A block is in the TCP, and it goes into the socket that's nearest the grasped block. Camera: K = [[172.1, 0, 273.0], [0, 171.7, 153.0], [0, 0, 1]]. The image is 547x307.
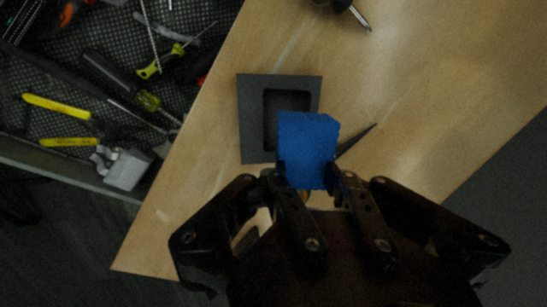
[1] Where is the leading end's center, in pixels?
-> (300, 144)

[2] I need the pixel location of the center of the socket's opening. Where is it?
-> (286, 122)

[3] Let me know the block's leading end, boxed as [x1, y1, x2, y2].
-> [274, 110, 329, 173]

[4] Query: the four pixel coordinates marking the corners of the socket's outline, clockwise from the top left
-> (262, 88), (312, 89), (305, 150), (262, 152)

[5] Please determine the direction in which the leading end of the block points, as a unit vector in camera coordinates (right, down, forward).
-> [-0.01, -0.41, 0.91]

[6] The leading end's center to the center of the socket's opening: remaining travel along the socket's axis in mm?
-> Can't tell exactly from this far: probably 20 to 40 mm. A closer look would settle it.

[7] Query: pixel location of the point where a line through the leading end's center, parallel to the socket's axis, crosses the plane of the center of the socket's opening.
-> (291, 135)

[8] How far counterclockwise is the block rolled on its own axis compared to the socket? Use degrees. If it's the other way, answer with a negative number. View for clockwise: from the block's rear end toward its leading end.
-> 0

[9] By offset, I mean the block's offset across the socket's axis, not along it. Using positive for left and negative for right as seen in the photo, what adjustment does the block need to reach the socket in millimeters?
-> +6.5 mm

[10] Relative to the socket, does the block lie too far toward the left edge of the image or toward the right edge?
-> It lies too far toward the right edge.

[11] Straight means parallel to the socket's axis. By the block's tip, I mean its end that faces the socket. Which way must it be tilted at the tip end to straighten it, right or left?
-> left

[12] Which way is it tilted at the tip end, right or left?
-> right

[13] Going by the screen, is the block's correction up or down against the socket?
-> The correction is up on the screen.
